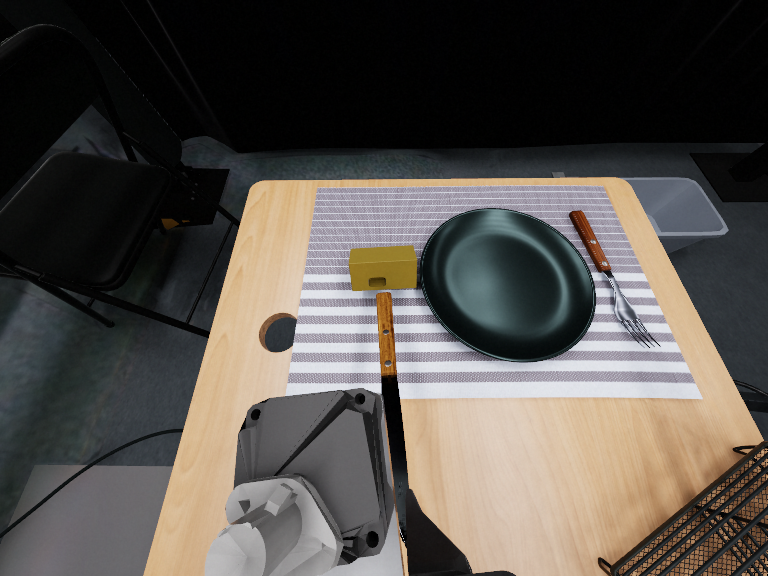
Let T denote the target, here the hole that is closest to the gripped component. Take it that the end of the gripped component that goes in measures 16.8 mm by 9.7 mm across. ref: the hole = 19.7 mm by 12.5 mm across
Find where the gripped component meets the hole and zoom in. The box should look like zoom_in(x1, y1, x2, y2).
zoom_in(340, 250, 440, 350)
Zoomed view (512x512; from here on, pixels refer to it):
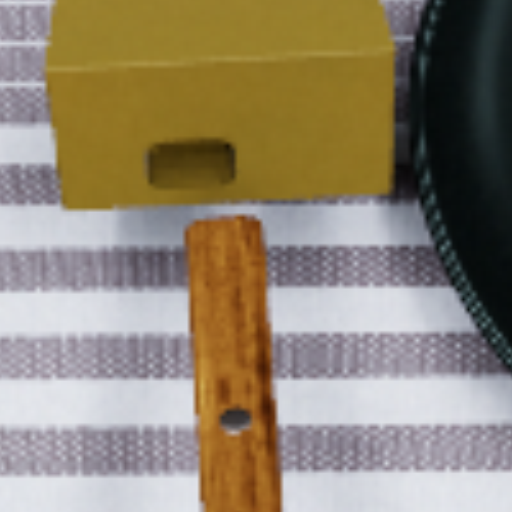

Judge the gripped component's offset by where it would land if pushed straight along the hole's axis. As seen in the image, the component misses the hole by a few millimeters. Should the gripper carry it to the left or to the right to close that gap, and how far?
To the left, 6.5 mm
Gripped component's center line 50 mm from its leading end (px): (236, 407)

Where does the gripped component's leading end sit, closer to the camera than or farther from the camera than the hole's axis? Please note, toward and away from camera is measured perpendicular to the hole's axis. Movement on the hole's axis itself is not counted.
Farther

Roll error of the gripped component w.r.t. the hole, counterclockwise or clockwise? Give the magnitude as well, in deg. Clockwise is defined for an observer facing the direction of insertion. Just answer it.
Counterclockwise, 3°

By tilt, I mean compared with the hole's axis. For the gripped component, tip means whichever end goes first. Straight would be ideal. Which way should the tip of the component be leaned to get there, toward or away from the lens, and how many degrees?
Away from the lens, 7°

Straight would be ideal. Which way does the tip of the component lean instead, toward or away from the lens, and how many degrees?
Toward the lens, 7°
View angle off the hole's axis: 33°
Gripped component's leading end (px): (223, 226)
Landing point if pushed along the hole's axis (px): (221, 196)
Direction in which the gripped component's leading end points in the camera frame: [-0.05, -0.66, 0.75]
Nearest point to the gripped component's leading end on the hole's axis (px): (191, 195)
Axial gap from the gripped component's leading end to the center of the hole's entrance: 11.5 mm
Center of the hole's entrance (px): (190, 165)
